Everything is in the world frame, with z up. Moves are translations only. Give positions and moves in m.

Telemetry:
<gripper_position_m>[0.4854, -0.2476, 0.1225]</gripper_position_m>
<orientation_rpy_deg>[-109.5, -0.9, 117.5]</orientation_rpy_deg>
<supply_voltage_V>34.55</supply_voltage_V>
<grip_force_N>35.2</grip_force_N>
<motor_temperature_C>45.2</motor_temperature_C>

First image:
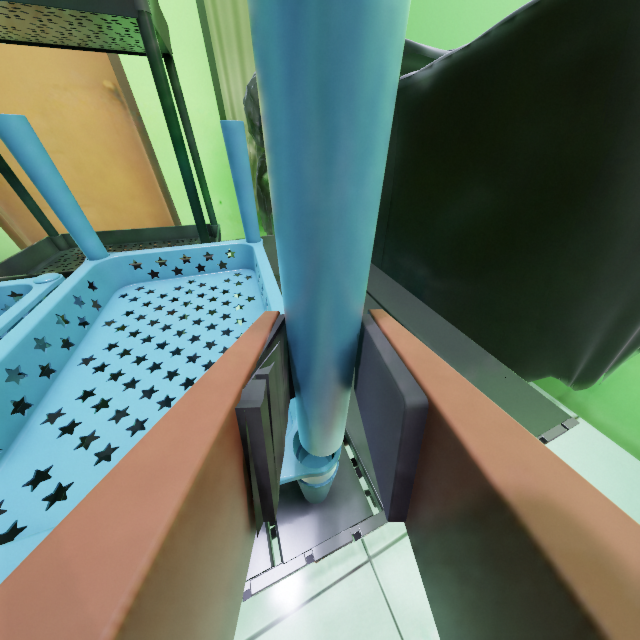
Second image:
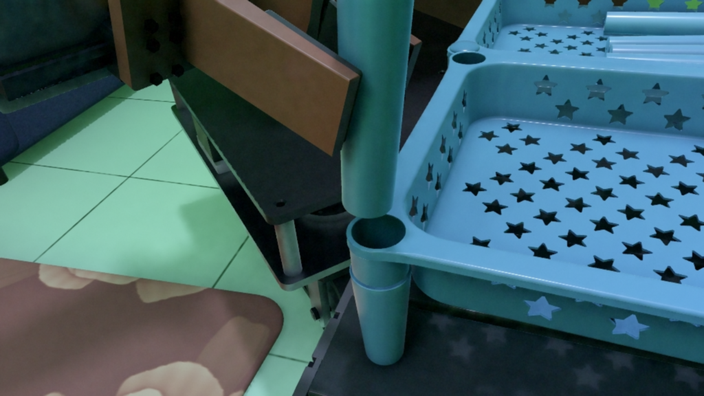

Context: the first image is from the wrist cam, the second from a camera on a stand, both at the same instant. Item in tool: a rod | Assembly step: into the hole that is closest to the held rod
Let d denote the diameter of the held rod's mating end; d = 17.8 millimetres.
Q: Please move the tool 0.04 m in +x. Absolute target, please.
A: [0.5254, -0.2476, 0.1225]
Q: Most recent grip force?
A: 35.2 N
